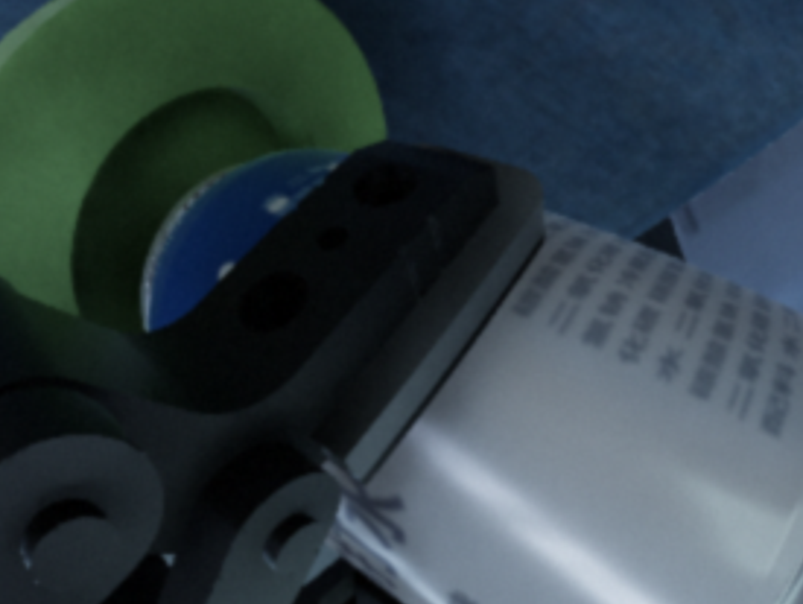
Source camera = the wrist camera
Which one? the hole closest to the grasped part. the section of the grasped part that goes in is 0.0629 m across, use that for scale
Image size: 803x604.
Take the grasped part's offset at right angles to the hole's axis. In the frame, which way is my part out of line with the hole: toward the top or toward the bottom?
bottom
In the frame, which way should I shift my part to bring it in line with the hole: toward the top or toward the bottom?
top
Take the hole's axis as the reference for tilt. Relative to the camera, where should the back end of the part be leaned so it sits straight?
Away from the camera
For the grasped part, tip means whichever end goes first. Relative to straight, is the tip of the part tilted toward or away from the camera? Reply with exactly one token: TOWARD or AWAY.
AWAY
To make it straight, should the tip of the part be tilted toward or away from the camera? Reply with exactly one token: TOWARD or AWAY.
TOWARD
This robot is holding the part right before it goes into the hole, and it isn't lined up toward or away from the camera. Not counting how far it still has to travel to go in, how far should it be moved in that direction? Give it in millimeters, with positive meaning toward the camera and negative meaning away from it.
+9 mm
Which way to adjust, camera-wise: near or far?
Near.
